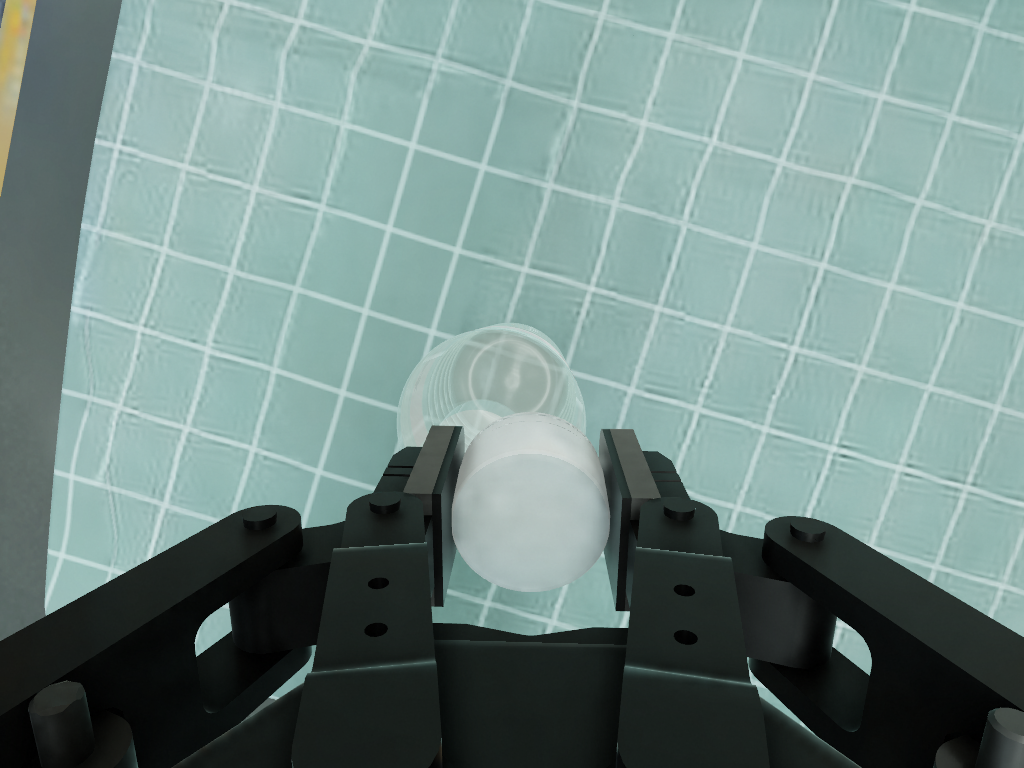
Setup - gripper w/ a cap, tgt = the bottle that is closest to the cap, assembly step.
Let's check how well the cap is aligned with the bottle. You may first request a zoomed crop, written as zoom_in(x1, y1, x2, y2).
zoom_in(340, 230, 710, 600)
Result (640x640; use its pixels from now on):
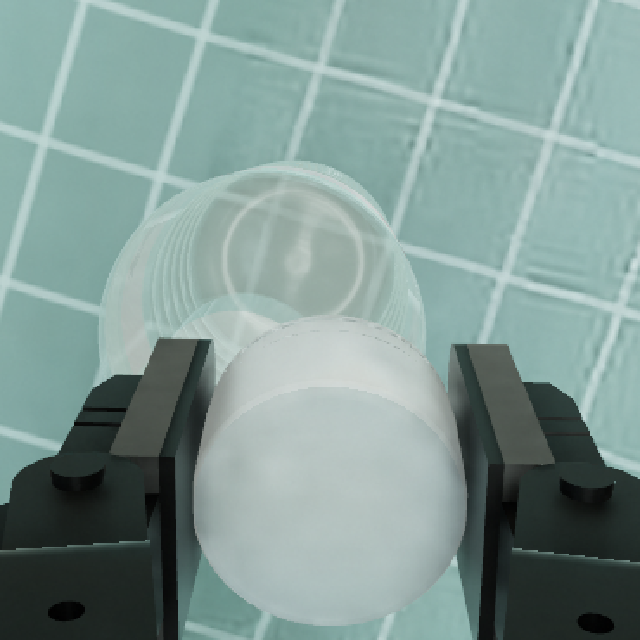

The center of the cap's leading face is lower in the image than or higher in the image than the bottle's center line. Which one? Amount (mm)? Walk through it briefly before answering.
Leading end at (330, 428), bottle at (234, 397)
Gap along the axis ≈ 29.1 mm
Pushed straight on, it lands at (332, 383)
Its miss has a component of 13.9 px toward the top of the picture
Scale that way ≈ 6.6 px/mm
Offset = 13.9 / 6.6 = 2.1 mm
Final answer: higher, 2.1 mm

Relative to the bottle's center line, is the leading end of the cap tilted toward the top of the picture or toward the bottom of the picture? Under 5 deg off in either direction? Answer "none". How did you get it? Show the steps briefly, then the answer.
Leading end at (330, 428)
20 mm back along its center line: (329, 508)
If it were straight, that would be at (327, 469)
The difference has a component of 39.9 px toward the bottom of the picture
At about 8.85 px/mm, that's 39.9 / 8.85 = 4.5 mm
Its tail end leans asin(4.5 / 20) = 13° that way, so its leading end points toward the top of the picture
Final answer: up
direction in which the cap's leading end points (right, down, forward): [0.03, -0.32, 0.95]
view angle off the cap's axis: 26 deg
